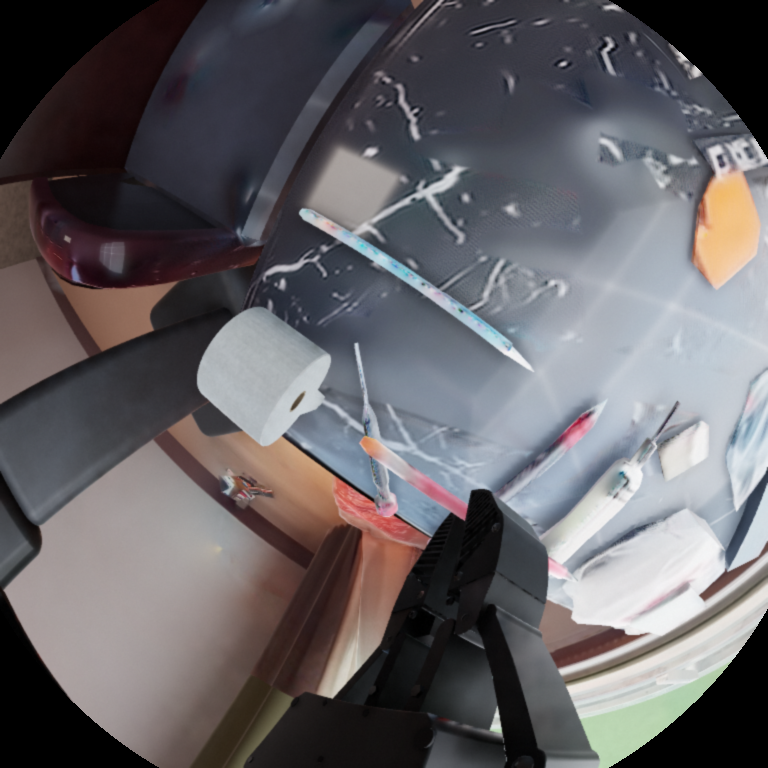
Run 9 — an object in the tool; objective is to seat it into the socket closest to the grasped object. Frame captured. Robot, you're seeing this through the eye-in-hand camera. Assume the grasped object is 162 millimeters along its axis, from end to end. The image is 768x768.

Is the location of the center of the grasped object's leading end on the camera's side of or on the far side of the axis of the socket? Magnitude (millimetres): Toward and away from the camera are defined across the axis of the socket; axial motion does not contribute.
camera's side, 1.7 mm
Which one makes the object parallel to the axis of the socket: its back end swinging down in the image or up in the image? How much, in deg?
up, 1.4 degrees
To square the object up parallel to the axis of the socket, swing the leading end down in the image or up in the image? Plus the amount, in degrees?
down, 1.4 degrees
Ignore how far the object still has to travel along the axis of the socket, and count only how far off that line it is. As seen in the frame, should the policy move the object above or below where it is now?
Below
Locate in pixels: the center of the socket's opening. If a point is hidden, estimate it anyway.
[297, 401]
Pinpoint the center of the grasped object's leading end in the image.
[362, 439]
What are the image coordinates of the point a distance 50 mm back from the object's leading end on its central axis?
[448, 500]
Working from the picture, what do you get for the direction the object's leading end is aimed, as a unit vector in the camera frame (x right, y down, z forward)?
[-0.80, -0.60, 0.01]
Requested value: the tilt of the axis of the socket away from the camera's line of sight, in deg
77.9 degrees
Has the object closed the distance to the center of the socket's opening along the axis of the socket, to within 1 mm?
no
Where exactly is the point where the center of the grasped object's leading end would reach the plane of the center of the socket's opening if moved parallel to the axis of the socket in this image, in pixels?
[301, 395]
